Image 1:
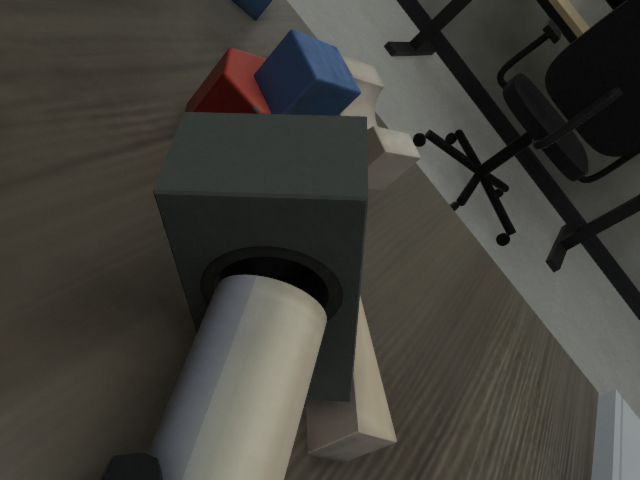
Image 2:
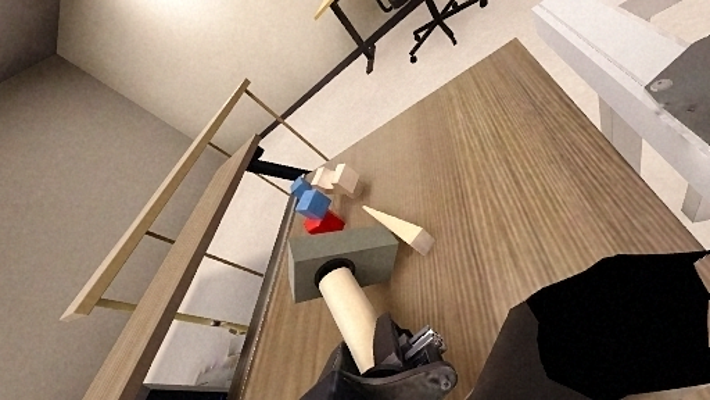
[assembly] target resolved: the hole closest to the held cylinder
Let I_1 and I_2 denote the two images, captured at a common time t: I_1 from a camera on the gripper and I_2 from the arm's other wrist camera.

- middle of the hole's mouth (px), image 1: (271, 294)
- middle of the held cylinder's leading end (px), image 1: (272, 303)
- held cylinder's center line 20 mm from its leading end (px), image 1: (247, 376)
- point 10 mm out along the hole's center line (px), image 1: (267, 325)
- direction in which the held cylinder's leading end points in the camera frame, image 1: [0.25, -0.81, 0.53]
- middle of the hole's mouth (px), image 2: (335, 275)
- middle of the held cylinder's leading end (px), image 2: (334, 278)
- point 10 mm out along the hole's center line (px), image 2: (339, 283)
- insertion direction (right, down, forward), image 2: [-0.37, -0.45, 0.81]
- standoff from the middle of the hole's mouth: 4.6 mm
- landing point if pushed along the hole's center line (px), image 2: (333, 274)
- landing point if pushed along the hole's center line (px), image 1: (274, 289)
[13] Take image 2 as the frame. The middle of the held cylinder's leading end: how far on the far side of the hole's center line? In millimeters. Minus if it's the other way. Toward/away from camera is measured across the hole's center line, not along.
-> -1.7
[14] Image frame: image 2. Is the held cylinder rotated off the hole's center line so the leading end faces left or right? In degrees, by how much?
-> 5.1° left
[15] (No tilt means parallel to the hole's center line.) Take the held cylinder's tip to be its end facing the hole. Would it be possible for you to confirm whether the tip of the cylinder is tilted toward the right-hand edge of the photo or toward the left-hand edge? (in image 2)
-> It is tilted toward the left-hand edge.
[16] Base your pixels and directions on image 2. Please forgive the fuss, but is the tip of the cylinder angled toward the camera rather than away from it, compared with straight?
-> Yes
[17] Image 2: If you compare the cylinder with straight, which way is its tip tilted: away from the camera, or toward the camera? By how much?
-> Toward the camera, 14.6 degrees
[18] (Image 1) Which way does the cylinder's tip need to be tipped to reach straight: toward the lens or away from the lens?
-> Away from the lens, by 11.8°.
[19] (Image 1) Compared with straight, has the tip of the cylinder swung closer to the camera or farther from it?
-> closer
